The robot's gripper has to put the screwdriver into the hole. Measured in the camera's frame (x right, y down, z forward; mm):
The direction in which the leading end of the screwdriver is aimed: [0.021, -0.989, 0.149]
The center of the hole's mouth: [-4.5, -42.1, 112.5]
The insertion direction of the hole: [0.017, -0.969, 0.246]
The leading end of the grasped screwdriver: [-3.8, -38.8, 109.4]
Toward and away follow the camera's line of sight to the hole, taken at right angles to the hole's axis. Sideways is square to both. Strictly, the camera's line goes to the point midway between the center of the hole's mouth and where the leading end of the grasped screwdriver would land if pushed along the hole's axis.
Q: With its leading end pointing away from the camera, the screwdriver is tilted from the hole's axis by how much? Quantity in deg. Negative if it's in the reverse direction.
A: -5.7
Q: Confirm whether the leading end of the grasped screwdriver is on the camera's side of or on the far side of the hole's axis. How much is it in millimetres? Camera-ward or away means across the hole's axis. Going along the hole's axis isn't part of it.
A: Camera's side, 2.2 mm
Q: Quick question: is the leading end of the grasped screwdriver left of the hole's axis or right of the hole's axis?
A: Right
